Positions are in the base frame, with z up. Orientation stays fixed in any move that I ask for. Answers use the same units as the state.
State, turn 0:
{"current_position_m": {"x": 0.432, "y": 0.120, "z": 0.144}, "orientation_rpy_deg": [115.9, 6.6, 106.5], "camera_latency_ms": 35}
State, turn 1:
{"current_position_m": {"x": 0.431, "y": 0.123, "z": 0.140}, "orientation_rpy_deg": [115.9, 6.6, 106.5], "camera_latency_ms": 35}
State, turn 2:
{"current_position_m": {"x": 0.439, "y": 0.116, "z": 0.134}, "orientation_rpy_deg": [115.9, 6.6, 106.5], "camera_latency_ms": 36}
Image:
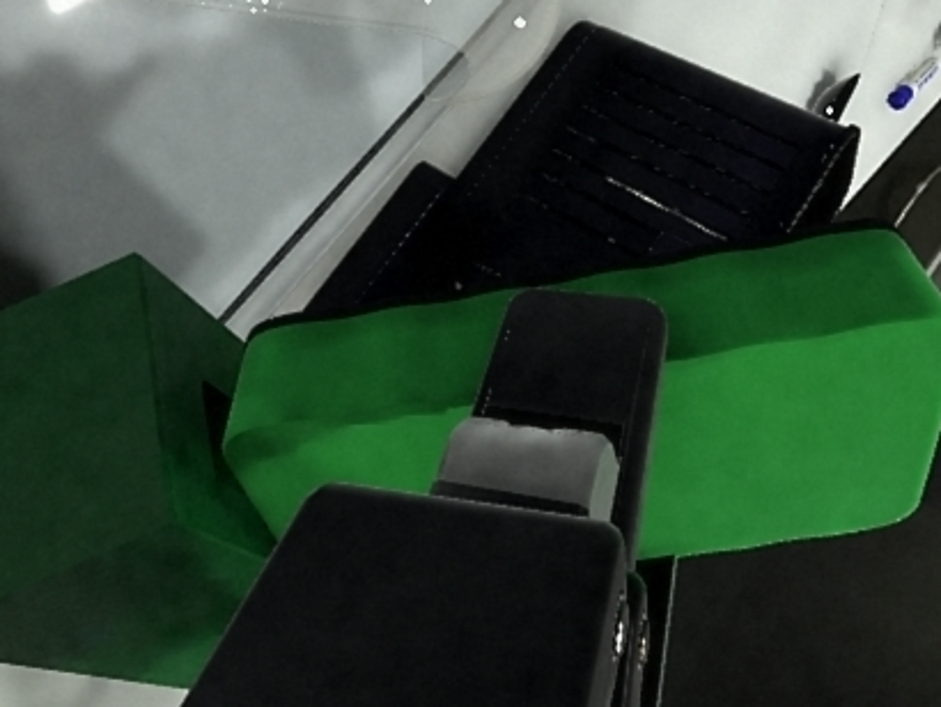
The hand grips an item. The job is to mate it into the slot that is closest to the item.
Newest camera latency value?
36 ms
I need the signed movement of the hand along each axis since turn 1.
{"x": 0.008, "y": -0.007, "z": -0.006}
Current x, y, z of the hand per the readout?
{"x": 0.439, "y": 0.116, "z": 0.134}
